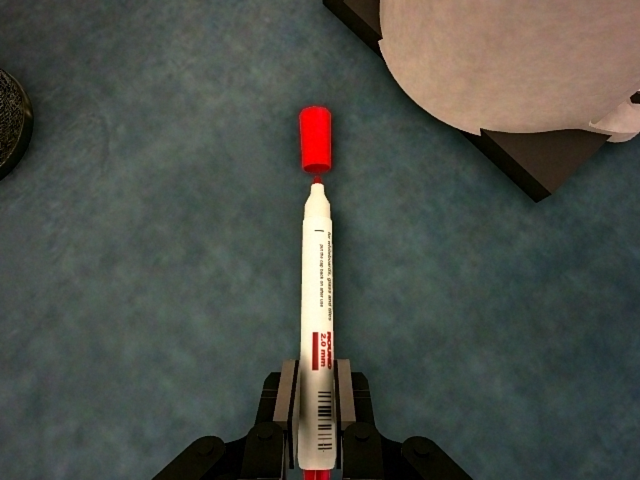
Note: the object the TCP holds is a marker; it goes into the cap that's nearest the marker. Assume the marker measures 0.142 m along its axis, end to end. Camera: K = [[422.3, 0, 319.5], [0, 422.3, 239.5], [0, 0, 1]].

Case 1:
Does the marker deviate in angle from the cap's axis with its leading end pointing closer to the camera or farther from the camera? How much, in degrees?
11° farther

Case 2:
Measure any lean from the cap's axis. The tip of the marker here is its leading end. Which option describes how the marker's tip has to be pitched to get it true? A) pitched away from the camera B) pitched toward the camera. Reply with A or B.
B

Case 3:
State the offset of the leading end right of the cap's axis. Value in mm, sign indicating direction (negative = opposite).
0.2

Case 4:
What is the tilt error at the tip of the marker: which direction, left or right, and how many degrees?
Right, 2°

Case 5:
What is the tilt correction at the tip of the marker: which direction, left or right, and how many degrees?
Left, 2°

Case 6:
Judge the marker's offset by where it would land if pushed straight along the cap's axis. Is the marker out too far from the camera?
No

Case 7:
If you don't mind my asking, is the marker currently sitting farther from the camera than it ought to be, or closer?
closer
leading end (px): (317, 176)
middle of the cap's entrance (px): (316, 168)
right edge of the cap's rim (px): (329, 167)
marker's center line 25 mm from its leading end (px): (317, 219)
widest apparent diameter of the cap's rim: 25 px
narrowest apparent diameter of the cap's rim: 9 px
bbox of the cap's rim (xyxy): [304, 163, 329, 172]
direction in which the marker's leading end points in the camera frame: [0.00, -0.93, 0.38]
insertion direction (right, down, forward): [-0.03, -0.98, 0.19]
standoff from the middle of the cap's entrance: 6.5 mm
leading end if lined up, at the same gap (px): (317, 179)
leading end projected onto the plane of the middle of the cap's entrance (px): (317, 164)
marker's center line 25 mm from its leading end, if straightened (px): (319, 222)
